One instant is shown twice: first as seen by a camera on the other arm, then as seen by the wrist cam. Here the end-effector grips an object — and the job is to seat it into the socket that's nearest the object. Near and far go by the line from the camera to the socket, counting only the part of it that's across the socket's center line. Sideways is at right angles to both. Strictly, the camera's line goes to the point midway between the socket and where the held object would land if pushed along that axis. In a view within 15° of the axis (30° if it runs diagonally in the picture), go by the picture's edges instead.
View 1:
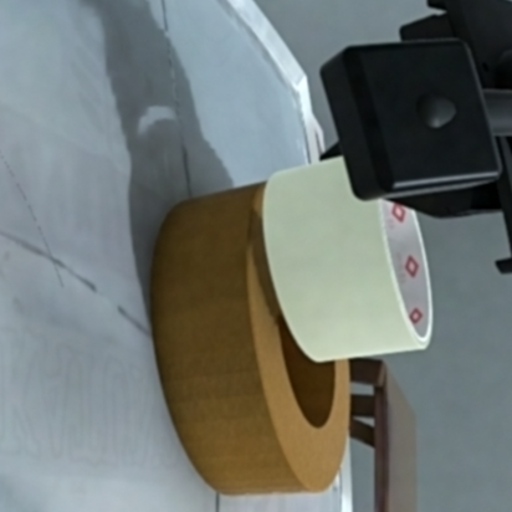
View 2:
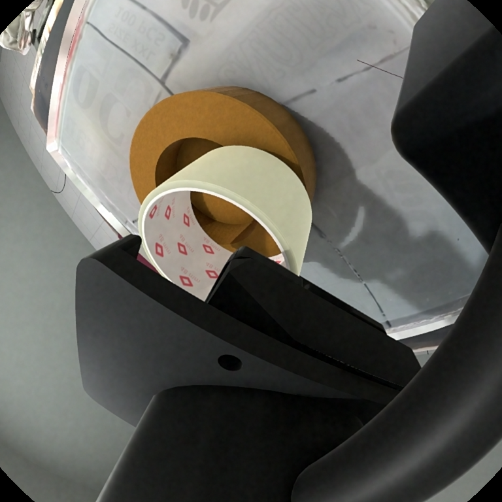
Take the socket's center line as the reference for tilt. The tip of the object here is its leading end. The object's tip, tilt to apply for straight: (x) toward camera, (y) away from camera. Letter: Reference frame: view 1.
x
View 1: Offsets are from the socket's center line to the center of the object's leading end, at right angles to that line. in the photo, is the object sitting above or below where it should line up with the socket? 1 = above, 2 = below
1
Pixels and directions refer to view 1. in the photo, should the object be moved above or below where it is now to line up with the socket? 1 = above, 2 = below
2
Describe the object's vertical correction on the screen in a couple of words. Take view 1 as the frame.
Move it down
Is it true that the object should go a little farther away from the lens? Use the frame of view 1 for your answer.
Yes
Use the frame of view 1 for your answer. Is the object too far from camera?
No
